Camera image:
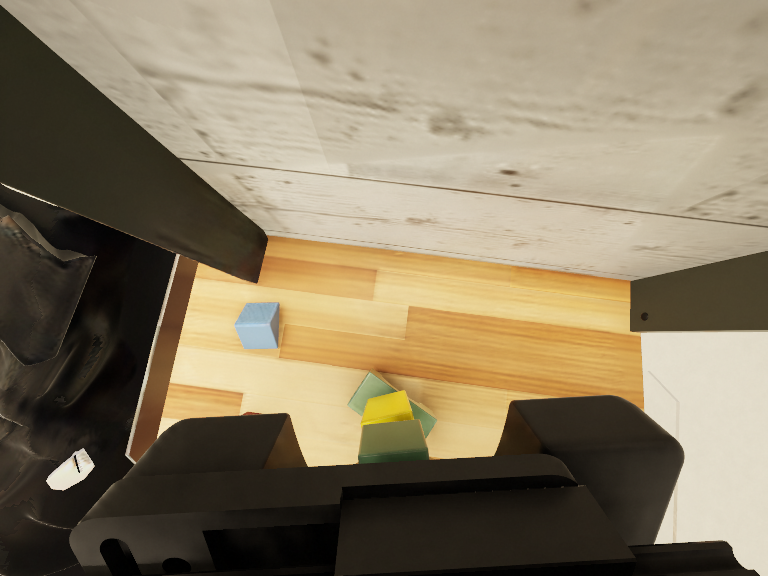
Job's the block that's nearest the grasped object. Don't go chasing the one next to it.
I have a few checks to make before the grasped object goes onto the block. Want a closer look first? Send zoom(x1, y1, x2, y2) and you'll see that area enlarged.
zoom(320, 370, 470, 520)
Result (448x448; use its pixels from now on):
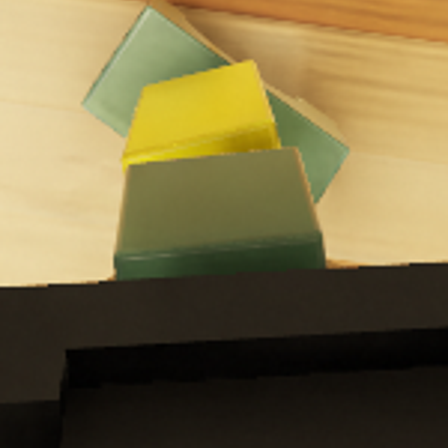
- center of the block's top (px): (215,220)
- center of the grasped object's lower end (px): (219,238)
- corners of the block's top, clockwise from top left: (118,156), (273,118), (313,285), (154,325)
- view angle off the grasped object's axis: 28°
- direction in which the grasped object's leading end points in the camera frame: [-0.01, 0.01, 1.00]
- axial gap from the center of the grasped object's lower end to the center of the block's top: 7.7 mm
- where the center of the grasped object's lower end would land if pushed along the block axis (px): (219,222)
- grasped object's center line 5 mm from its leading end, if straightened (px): (220,250)
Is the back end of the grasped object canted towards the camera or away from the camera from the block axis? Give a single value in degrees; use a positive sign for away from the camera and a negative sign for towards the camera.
8
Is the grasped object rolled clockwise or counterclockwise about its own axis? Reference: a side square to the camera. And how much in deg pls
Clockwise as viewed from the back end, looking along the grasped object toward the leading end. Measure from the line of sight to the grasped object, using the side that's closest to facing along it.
1° counterclockwise
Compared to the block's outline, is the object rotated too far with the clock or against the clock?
with
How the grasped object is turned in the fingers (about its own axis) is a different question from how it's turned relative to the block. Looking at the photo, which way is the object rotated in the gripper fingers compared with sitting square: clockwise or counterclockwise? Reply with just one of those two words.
counterclockwise
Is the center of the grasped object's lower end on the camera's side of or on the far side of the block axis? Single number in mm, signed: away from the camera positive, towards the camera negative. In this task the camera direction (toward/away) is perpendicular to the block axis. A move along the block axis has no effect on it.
0.3
